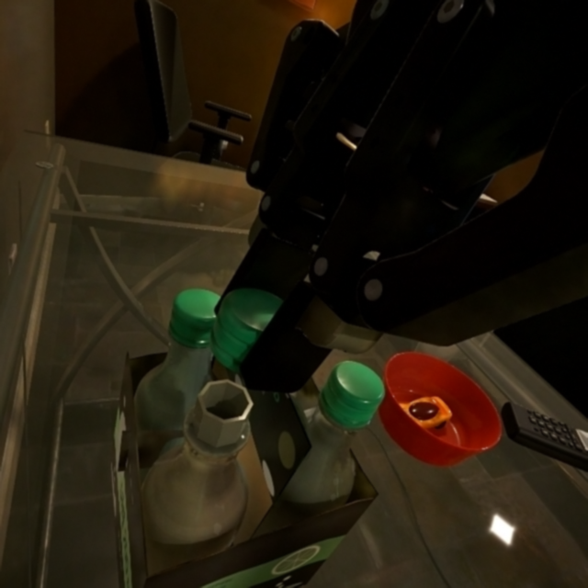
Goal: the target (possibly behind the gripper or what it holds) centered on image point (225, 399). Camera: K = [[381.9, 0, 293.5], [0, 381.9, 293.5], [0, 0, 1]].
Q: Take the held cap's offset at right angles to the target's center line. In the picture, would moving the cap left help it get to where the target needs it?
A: Yes

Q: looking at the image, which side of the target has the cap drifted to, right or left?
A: right

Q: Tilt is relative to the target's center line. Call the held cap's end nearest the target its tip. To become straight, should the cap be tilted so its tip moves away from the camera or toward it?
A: It should be tilted so its tip moves away from the camera.

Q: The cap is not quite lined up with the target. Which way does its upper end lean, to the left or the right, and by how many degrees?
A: To the right, 3°
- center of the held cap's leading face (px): [245, 348]
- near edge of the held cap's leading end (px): [238, 374]
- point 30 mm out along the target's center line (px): [244, 339]
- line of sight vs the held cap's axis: 51 degrees
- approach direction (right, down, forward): [-0.30, 0.80, 0.51]
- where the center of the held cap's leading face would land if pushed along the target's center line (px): [229, 398]
